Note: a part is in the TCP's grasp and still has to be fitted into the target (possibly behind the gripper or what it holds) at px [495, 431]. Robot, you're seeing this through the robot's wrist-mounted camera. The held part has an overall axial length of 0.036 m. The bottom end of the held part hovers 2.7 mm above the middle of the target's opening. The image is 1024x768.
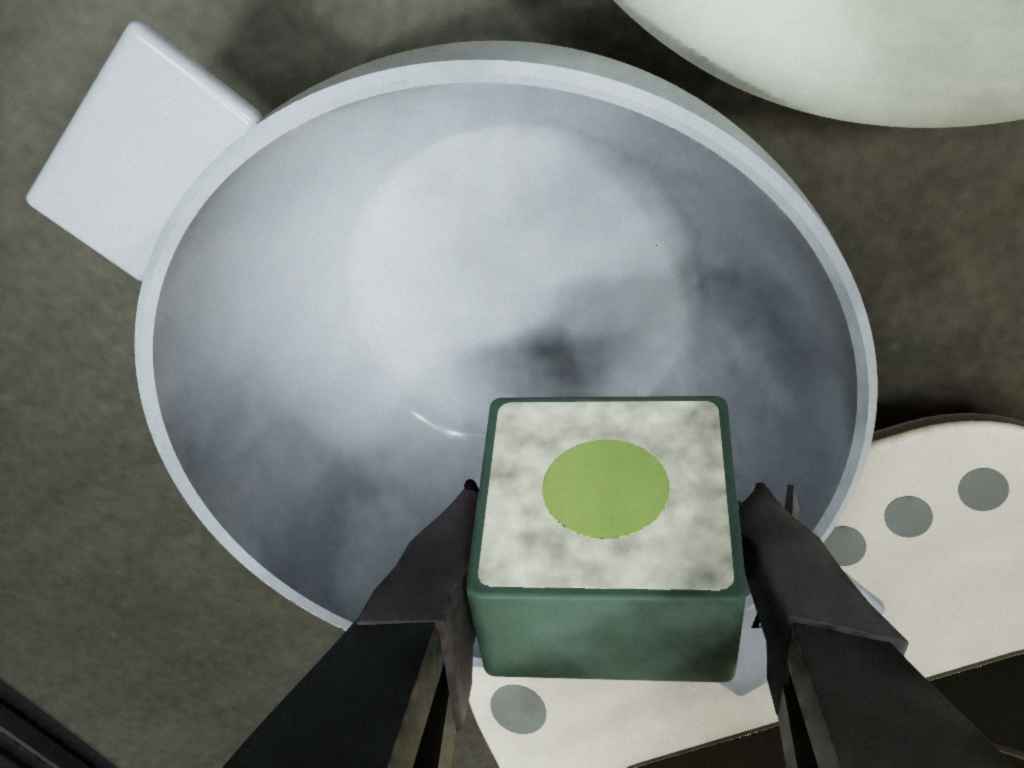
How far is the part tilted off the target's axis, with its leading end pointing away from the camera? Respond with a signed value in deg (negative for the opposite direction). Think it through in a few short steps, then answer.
If it were straight, the part would be seen about 38° from end-on
It's seen about 48° from end-on
Its back end leans 48 - 38 = 10° farther from the camera, so its leading end points closer to the camera
=> -10
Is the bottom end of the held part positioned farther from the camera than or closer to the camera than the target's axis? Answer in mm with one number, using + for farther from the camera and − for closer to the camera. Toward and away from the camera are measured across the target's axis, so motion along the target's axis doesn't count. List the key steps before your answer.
Leading end at (608, 441), target at (495, 431)
Gap along the axis ≈ 2.7 mm
Pushed straight in, it lands at (608, 431)
Its miss has a component of 11.9 px closer to the camera
Scale that way ≈ 4.84 px/mm
Offset = 11.9 / 4.84 = 2.5 mm
=> -2.5
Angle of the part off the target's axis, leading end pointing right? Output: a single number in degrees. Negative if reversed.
-1
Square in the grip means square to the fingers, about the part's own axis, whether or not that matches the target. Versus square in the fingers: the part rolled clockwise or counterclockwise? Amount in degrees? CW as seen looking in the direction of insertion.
0°
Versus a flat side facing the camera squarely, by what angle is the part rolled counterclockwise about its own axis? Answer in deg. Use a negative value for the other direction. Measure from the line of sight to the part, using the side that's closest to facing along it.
2
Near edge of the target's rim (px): (516, 82)
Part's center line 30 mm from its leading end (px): (606, 601)
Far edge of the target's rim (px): (481, 662)
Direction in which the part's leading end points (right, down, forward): [0.08, -0.71, 0.70]
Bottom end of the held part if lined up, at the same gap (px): (493, 441)
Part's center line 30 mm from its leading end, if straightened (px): (605, 575)
